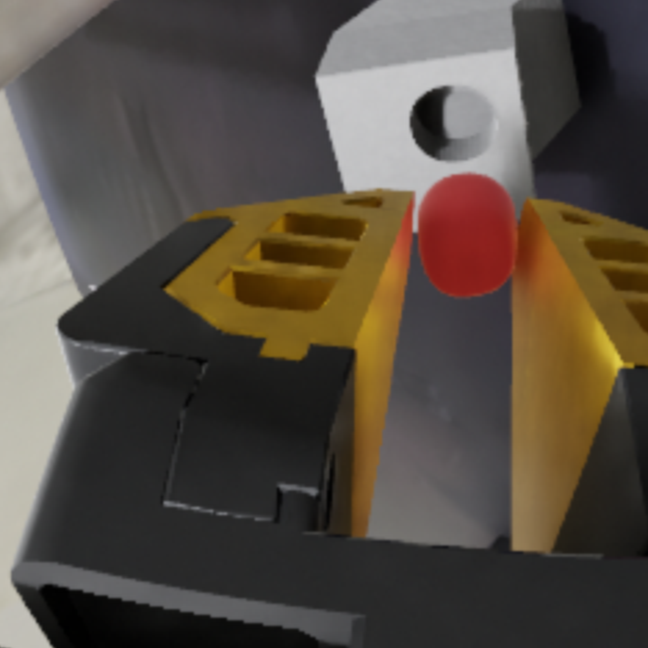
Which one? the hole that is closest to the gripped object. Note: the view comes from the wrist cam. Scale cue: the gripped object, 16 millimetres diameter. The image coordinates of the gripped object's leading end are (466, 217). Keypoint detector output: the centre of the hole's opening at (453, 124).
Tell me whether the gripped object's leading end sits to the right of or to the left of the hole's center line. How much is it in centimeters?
0.3 cm right
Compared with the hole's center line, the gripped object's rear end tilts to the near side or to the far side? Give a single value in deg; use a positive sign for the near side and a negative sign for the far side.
11
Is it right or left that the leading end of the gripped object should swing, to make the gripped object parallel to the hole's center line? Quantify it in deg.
1° right
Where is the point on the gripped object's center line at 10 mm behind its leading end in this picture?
(467, 242)
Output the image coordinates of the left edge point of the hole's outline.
(408, 122)
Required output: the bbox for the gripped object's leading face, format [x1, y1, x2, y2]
[418, 171, 515, 261]
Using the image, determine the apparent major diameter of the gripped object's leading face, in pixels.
98
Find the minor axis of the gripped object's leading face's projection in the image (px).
89
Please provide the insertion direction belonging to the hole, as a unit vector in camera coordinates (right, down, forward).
[0.03, -0.56, 0.83]
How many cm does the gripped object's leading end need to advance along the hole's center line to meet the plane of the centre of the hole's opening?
3.4 cm
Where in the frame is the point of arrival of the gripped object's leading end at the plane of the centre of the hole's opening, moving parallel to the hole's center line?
(468, 123)
